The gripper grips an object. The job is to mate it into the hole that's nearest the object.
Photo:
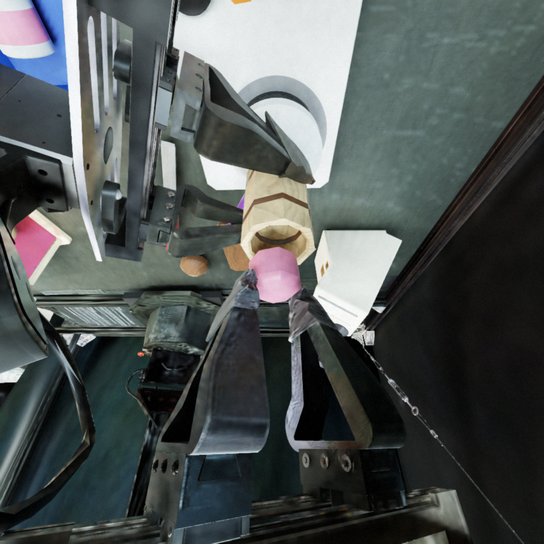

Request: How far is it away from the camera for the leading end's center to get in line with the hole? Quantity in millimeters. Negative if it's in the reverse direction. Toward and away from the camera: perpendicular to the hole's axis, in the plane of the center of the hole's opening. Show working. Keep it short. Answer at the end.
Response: Leading end at (273, 258), hole at (279, 247)
Gap along the axis ≈ 5.9 mm
Pushed straight in, it lands at (273, 250)
Its miss has a component of 3.7 px farther from the camera
Scale that way ≈ 1.09 px/mm
Offset = 3.7 / 1.09 = 3.4 mm
Final answer: -3.4

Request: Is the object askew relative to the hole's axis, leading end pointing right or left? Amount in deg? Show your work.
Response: Leading end at (273, 258)
20 mm back along its center line: (275, 286)
If it were straight, that would be at (273, 287)
The difference has a component of 2.1 px right
At about 1.83 px/mm, that's 2.1 / 1.83 = 1.1 mm
Its tail end leans asin(1.1 / 20) = 3° that way, so its leading end points left
Final answer: left, 3°

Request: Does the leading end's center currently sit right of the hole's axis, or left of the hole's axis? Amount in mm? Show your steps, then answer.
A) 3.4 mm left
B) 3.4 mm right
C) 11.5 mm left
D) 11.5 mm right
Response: Leading end at (273, 258), hole at (279, 247)
Gap along the axis ≈ 5.9 mm
Pushed straight in, it lands at (273, 250)
Its miss has a component of 5.6 px left
Scale that way ≈ 1.66 px/mm
Offset = 5.6 / 1.66 = 3.4 mm
Final answer: A

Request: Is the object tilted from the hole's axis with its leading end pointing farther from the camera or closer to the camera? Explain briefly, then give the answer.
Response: If it were straight, the object would be seen about 51° from end-on
It's seen about 49° from end-on
Its tail end leans 51 - 49 = 2° closer to the camera, so its leading end points farther from the camera
Final answer: farther
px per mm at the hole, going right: 1.7
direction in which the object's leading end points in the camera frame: [-0.06, -0.79, 0.62]
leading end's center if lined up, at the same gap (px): (279, 254)
